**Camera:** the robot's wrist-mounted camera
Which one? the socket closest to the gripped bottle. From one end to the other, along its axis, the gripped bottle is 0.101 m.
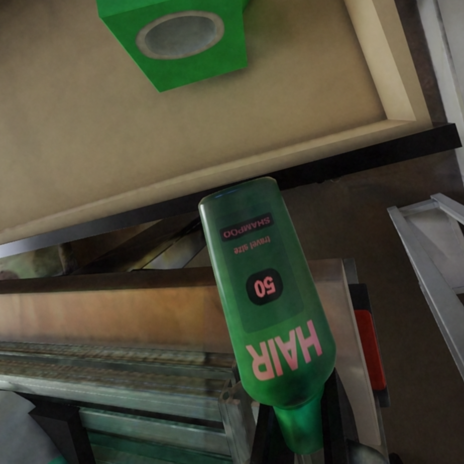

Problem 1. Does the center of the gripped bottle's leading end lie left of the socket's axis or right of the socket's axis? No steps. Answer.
Right

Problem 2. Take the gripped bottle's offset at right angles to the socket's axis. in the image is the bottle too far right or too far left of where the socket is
too far right

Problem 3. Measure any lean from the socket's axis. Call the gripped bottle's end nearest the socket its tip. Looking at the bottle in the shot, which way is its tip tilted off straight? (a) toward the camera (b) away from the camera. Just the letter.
a

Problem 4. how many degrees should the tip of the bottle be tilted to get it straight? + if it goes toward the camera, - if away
-4.1°

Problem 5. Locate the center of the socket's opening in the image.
[182, 37]

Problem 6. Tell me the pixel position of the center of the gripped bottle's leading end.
[236, 187]

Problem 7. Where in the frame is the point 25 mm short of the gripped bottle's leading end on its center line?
[251, 237]

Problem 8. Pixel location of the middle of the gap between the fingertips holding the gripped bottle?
[307, 395]

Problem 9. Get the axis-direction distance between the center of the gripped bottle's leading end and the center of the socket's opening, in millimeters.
102.0

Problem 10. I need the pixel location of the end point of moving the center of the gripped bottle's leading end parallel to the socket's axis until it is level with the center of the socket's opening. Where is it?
[188, 34]
